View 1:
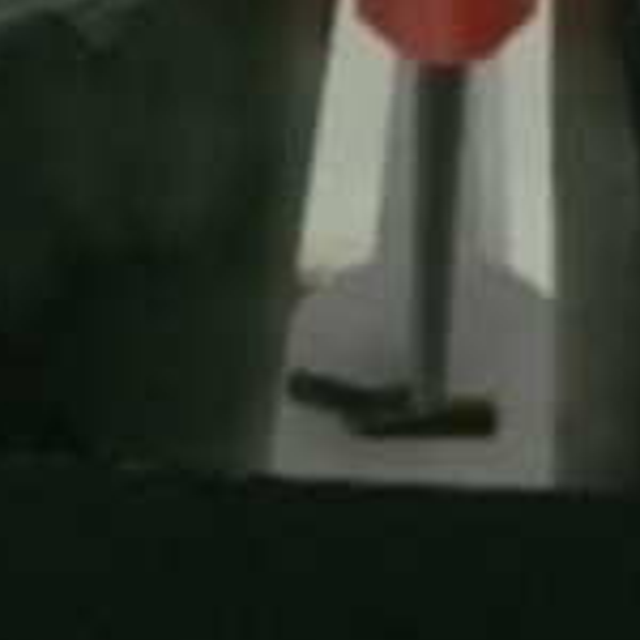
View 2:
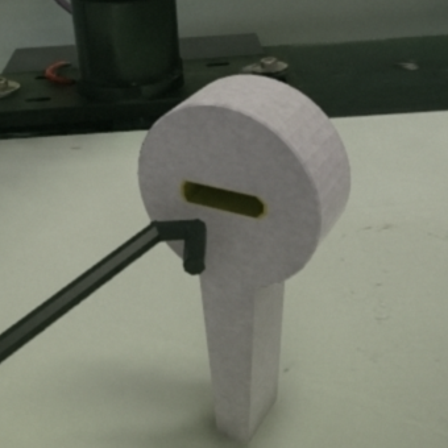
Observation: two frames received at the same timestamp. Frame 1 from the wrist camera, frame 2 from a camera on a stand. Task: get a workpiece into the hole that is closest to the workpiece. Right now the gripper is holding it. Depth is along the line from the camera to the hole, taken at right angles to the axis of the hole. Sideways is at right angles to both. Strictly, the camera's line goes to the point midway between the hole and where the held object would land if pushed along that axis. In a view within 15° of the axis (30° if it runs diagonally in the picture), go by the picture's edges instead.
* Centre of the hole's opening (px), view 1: (419, 418)
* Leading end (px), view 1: (369, 414)
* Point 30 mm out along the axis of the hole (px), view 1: (359, 378)
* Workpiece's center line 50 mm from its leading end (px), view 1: (363, 275)
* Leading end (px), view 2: (202, 224)
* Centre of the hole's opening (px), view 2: (222, 199)
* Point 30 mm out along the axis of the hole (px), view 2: (158, 261)
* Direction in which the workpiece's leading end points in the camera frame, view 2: [0.70, -0.46, 0.55]
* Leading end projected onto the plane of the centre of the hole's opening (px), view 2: (232, 194)
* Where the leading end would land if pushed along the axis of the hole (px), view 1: (398, 432)

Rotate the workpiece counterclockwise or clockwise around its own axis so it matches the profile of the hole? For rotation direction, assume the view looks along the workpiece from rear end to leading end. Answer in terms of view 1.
Clockwise

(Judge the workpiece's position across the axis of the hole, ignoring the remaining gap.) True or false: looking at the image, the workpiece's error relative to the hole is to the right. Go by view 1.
False

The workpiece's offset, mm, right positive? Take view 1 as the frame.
-3 mm

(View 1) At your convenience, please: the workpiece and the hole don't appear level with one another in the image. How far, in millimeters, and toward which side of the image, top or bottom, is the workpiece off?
Toward the bottom, 2 mm

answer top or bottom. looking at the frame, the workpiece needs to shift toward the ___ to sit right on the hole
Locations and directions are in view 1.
top

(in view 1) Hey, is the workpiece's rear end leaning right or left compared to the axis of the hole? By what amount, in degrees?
Right, 15 degrees

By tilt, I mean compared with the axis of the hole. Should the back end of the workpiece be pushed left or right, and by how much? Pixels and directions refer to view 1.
Left, 15°

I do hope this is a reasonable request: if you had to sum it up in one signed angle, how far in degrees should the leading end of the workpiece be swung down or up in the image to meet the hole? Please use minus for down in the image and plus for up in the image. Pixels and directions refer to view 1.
+8°
